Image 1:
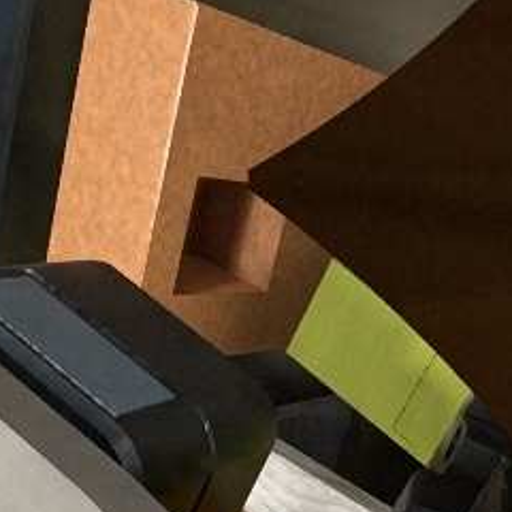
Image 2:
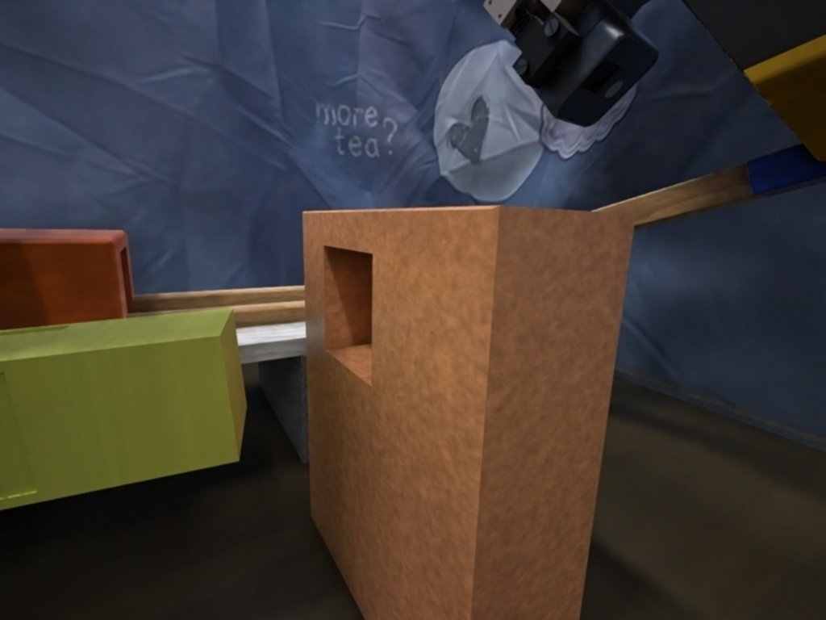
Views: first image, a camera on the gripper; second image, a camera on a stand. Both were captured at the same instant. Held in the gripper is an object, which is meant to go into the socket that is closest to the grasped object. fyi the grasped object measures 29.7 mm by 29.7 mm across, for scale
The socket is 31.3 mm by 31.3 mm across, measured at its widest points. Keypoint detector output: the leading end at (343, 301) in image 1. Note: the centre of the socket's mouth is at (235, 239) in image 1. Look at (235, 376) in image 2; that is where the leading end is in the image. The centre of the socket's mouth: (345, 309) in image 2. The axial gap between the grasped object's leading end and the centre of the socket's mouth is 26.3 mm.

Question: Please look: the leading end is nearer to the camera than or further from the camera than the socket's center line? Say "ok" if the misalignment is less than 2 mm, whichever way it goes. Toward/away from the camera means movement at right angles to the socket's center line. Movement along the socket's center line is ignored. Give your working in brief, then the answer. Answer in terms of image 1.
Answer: Image 1: leading end at (343, 301), socket at (235, 239)
Image 2: leading end at (235, 376), socket at (345, 309)
Let g be the gap along the axis, d the offset away from image 1's camera, and s the offset downward in image 1
s ≈ 2.5 mm
In image 1 it looks 31.7 mm out along the axis: 0.72 g + 0.7 d - 0.01 s = 31.7
In image 2 it looks 14.3 mm across the axis (down is positive): 0.85 d - 0.53 s = 14.3
Solving: g = 26.2 mm, d = 18.4 mm
Answer: Further
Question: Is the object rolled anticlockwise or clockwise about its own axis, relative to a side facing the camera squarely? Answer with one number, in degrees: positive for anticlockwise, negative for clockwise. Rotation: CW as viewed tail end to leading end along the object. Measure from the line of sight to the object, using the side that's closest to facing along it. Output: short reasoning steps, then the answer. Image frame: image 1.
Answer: Across its leading end, its midline runs from (321, 343) to (366, 257)
Square to the camera, that would run from (308, 342) to (377, 261)
So it's rolled about 27° anticlockwise
Answer: 27
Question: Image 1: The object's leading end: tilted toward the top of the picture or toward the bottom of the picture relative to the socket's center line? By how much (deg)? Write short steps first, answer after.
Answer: Leading end at (343, 301)
30 mm back along its center line: (423, 364)
If it were straight, that would be at (429, 343)
The difference has a component of 21.5 px toward the bottom of the picture
At about 3.73 px/mm, that's 21.5 / 3.73 = 5.8 mm
Its tail end leans asin(5.8 / 30) = 11° that way, so its leading end points toward the top of the picture
Answer: Up, 11 degrees
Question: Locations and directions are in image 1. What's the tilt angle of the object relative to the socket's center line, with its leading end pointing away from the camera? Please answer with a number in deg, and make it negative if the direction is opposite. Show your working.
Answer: If it were straight, the object would be seen about 54° from end-on
It's seen about 63° from end-on
Its tail end leans 63 - 54 = 9° further from the camera, so its leading end points nearer to the camera
Answer: -9
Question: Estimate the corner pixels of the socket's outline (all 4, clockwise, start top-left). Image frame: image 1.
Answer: (198, 175), (292, 188), (266, 291), (172, 295)
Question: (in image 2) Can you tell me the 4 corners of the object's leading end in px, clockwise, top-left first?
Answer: (232, 307), (246, 405), (239, 461), (220, 335)
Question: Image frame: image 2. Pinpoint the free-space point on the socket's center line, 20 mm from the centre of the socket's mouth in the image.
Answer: (265, 316)
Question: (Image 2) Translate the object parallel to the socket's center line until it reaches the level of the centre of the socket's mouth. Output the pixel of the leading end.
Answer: (334, 360)
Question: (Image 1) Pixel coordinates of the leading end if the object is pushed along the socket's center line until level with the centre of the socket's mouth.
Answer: (275, 268)
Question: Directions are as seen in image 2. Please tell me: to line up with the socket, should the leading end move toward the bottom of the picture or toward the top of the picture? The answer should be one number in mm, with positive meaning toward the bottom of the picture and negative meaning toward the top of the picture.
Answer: -13.5
